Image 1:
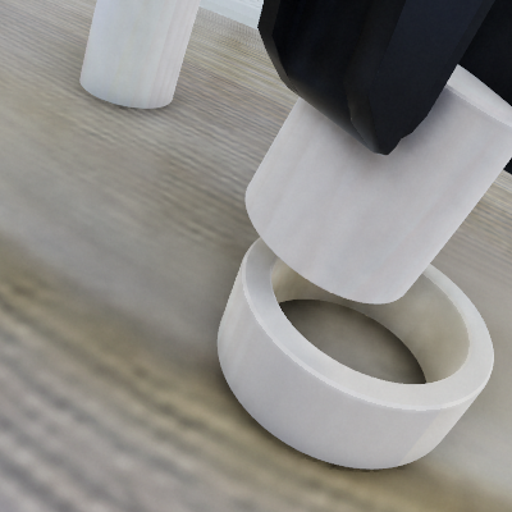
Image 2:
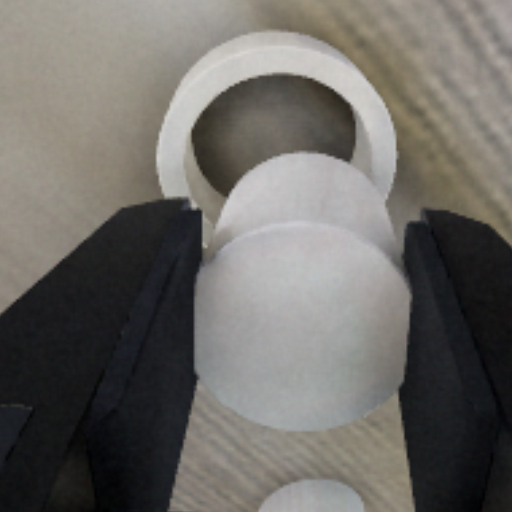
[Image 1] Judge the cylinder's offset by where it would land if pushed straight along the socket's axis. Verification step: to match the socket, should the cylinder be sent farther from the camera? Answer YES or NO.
NO
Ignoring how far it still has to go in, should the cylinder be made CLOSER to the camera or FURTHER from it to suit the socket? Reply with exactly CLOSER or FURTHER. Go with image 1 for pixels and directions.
CLOSER
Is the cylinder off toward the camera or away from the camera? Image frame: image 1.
away from the camera
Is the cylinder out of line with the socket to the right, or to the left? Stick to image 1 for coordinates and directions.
left
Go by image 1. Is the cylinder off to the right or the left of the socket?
It's off to the left.
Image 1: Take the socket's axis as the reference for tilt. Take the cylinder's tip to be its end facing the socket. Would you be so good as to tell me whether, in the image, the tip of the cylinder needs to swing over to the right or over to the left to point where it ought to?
It needs to swing 9° over to the right.
